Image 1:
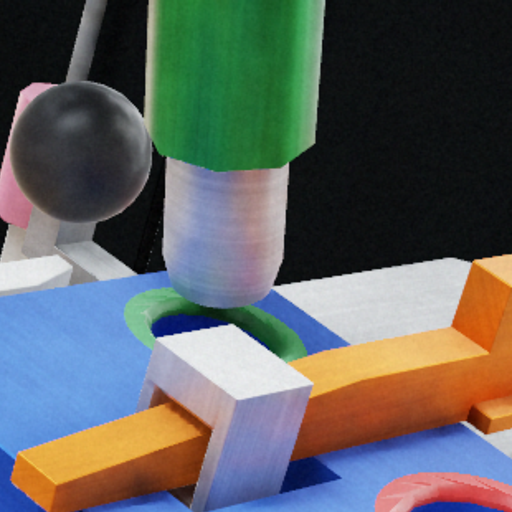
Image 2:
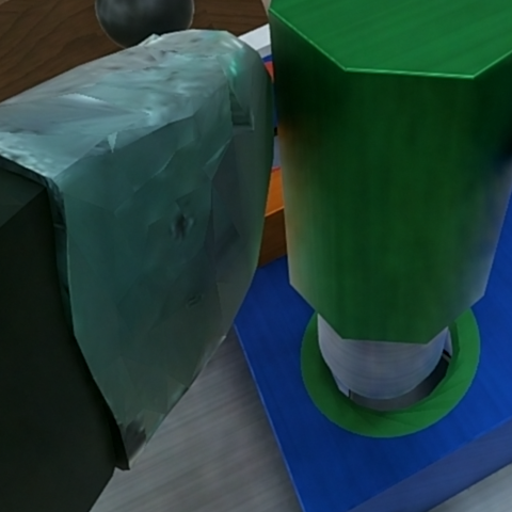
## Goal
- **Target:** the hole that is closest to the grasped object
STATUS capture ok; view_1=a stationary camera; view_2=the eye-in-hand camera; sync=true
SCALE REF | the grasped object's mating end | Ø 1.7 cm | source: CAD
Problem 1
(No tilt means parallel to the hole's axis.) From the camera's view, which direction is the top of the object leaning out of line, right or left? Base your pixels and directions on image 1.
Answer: Left

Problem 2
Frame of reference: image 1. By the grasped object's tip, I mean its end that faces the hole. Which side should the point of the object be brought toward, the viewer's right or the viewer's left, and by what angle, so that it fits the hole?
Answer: The viewer's left, 11°

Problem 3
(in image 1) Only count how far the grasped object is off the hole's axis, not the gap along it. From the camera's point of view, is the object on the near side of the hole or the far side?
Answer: The far side.

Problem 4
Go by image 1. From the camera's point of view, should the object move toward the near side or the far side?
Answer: Toward the near side.

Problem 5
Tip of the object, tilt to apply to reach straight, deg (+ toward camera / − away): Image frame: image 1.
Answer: 5°

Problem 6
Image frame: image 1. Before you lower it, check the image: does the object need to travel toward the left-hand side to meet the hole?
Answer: No

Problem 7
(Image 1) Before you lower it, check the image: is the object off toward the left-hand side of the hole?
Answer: Yes
